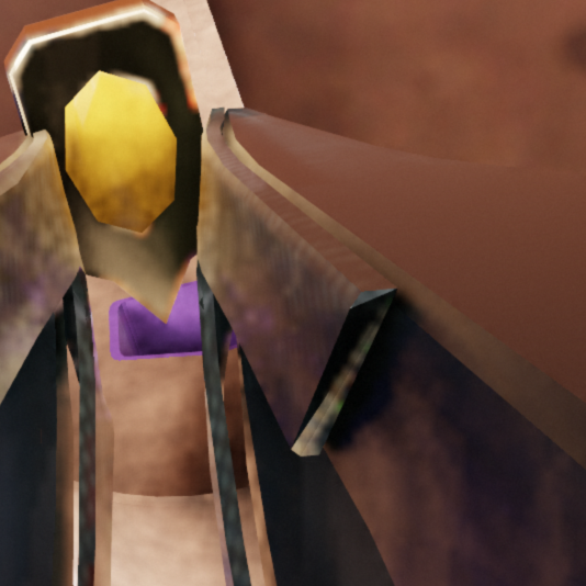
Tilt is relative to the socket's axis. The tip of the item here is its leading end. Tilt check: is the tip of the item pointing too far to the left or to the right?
left
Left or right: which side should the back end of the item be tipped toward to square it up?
Left
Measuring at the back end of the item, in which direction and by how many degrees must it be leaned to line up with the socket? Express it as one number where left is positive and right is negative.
+4°
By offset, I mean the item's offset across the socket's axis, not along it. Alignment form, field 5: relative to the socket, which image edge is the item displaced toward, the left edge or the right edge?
Left edge
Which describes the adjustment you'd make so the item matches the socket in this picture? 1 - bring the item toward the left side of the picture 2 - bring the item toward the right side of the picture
2
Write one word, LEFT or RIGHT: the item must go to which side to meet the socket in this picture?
RIGHT
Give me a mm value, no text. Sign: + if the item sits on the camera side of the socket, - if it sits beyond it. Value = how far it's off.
8.6
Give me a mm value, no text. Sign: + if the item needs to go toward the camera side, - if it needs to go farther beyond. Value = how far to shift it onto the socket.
-8.6
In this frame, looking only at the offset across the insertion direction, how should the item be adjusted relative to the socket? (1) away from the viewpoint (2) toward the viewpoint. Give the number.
1
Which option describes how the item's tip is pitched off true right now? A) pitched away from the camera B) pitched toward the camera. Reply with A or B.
B
